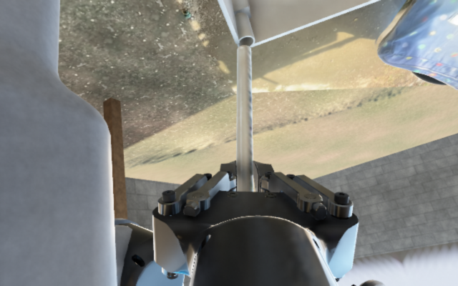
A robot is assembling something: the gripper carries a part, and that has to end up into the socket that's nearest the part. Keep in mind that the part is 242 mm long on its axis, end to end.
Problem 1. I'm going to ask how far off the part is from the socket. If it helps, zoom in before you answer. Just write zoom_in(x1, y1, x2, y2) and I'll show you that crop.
zoom_in(180, 0, 280, 100)
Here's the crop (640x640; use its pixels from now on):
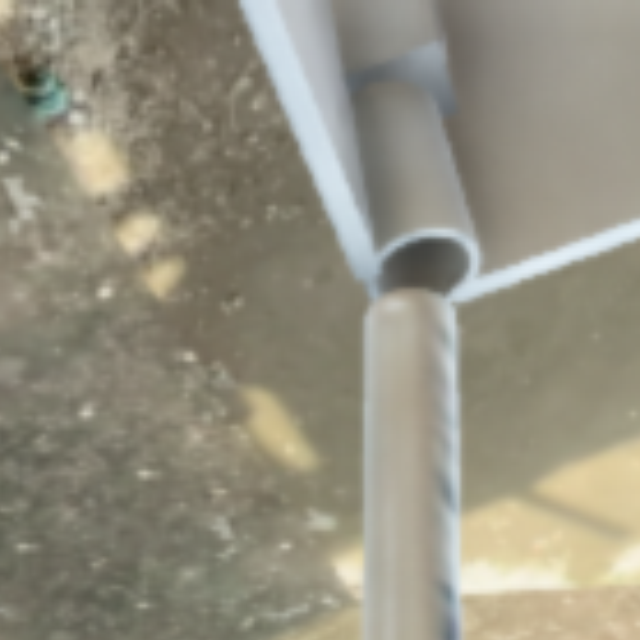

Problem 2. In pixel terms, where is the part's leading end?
(410, 318)

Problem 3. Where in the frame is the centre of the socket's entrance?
(422, 272)

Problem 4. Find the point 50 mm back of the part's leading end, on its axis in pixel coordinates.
(411, 593)

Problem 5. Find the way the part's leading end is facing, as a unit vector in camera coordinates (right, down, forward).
[0.02, -0.93, 0.36]

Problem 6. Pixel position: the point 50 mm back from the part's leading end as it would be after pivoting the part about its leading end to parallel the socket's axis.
(483, 586)

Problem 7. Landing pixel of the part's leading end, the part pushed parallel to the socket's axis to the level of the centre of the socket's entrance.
(405, 301)

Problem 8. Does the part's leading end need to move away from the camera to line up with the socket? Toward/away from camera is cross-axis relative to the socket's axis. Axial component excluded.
No

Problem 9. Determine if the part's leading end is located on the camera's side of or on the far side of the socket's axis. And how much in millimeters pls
Far side, 5.2 mm

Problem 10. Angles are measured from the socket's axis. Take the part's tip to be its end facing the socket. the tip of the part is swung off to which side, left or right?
right
